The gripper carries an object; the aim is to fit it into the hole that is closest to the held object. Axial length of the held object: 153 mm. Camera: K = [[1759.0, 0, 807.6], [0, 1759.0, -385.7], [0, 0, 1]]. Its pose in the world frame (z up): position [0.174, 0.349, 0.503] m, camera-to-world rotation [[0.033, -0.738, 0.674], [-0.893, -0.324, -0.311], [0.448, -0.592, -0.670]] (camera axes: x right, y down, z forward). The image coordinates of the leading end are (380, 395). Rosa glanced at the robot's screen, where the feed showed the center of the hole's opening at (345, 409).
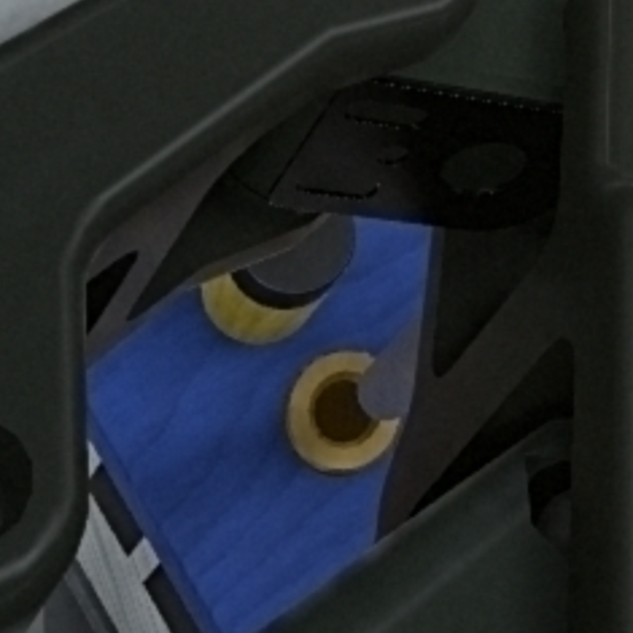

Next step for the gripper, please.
Tilt the object's rear end 3° left and 4° down in the image, pivoting on its leading end. Move the object 0.18 cm left and 0.14 cm up in the image. Then guide it straight in.

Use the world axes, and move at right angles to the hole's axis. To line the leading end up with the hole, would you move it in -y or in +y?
+y

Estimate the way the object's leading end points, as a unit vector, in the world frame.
[-0.08, 0.05, -1.00]
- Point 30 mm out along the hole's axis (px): (407, 343)
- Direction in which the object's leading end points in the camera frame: [-0.50, 0.63, 0.60]
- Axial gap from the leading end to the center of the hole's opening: 1.24 cm
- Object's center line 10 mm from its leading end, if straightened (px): (401, 374)
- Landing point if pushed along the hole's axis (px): (356, 421)
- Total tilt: 5°
